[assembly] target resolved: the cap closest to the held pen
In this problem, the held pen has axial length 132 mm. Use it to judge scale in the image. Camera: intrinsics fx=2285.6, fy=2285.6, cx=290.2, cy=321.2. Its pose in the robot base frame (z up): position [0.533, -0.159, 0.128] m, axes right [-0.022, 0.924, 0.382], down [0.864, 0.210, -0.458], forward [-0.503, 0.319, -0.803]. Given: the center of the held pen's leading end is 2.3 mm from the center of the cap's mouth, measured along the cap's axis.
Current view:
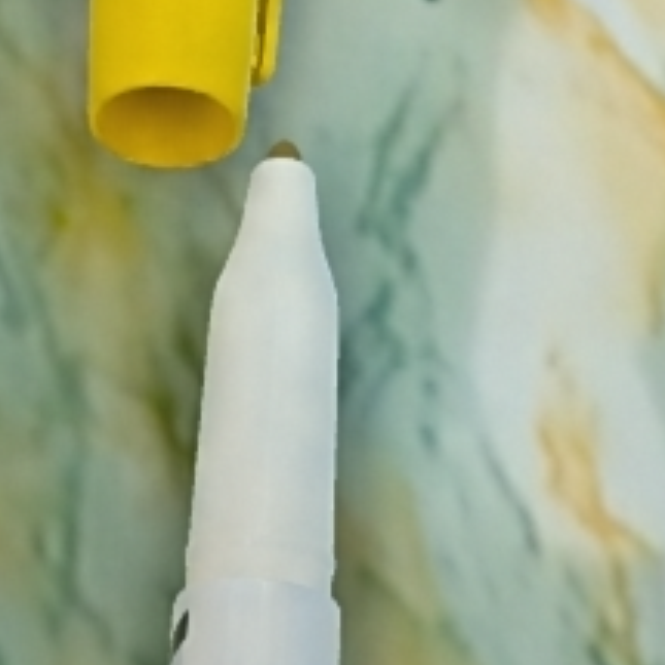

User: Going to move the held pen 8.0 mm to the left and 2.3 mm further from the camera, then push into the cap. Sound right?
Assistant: Not yet. Swing the held pen's back end 3° nearer to the camera, pivoting on its leading end. Then make that move, and guide it straight in.

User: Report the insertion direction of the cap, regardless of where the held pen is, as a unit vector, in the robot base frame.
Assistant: [-1.00, 0.00, 0.01]

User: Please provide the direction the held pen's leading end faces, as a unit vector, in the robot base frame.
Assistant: [-1.00, 0.01, 0.06]

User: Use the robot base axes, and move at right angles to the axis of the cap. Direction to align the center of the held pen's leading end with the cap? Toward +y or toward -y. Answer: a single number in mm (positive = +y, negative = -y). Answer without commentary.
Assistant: -6.8
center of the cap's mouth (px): (166, 127)
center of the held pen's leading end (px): (285, 141)
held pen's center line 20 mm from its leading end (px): (268, 414)
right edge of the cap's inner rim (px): (235, 130)
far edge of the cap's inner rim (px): (166, 165)
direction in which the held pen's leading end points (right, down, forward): [0.05, -0.89, 0.46]
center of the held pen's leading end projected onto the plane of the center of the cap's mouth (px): (286, 113)
